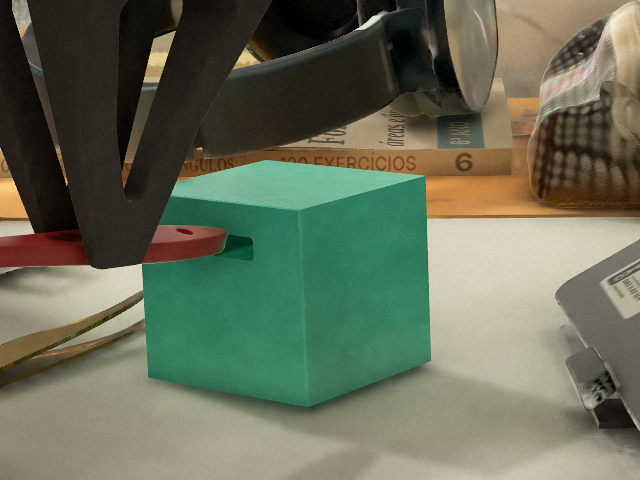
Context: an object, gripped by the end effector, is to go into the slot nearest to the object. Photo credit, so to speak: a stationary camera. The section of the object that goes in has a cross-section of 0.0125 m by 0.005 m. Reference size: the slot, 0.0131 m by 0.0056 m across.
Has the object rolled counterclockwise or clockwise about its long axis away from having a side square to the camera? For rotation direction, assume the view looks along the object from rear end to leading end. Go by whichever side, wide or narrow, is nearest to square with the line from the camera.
Clockwise
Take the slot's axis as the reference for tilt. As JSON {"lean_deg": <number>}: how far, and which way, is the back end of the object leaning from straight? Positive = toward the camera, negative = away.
{"lean_deg": 2.9}
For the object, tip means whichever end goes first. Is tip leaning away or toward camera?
away
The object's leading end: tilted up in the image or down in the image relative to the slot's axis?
Down
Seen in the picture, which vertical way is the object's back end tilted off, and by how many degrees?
Up, 7.7°
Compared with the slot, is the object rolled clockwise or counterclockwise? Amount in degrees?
14.1 degrees clockwise
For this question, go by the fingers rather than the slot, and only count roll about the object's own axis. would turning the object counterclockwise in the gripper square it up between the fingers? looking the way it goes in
yes
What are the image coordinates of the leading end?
x=223, y=239
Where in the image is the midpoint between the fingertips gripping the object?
x=93, y=264
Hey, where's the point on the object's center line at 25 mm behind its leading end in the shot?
x=151, y=243
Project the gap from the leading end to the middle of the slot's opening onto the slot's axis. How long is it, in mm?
3 mm
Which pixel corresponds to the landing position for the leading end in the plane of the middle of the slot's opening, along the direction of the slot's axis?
x=230, y=237
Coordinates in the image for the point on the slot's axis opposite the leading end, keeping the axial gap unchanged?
x=225, y=248
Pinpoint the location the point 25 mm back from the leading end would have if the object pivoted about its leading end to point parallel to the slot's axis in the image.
x=150, y=259
